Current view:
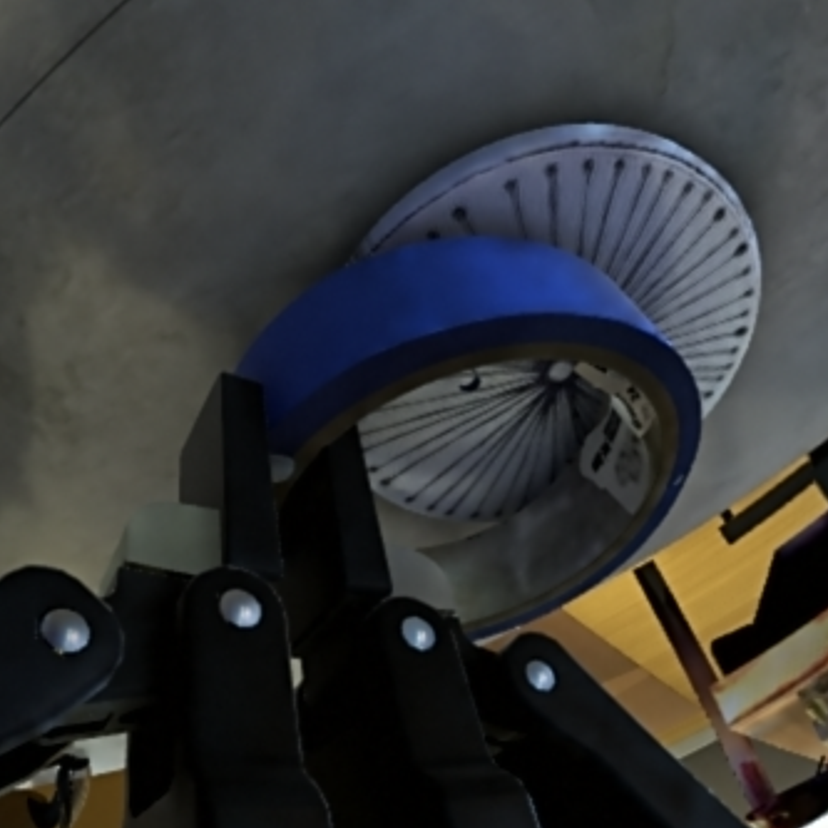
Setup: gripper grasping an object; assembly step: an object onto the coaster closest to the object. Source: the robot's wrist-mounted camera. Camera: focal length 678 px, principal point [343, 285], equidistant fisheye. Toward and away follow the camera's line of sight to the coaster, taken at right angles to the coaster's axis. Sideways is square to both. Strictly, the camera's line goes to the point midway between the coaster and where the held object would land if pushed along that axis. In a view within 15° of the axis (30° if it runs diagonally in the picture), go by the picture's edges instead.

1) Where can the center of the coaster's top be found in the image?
[563, 368]

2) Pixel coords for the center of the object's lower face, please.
[440, 437]

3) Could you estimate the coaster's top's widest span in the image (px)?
475

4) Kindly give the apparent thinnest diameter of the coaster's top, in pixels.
348

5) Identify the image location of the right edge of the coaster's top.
[763, 266]

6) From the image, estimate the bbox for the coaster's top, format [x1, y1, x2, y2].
[319, 136, 763, 524]

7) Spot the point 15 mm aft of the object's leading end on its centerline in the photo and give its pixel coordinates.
[461, 488]

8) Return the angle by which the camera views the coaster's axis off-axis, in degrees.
46

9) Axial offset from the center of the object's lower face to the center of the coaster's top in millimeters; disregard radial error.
4 mm

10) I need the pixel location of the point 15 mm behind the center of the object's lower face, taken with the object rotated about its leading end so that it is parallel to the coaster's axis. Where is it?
[457, 490]

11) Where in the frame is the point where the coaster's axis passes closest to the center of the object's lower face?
[569, 379]

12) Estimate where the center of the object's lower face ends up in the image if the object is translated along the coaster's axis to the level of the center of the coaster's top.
[436, 425]

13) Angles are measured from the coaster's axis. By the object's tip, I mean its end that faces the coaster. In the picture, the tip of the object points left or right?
left

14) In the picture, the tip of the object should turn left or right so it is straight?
right
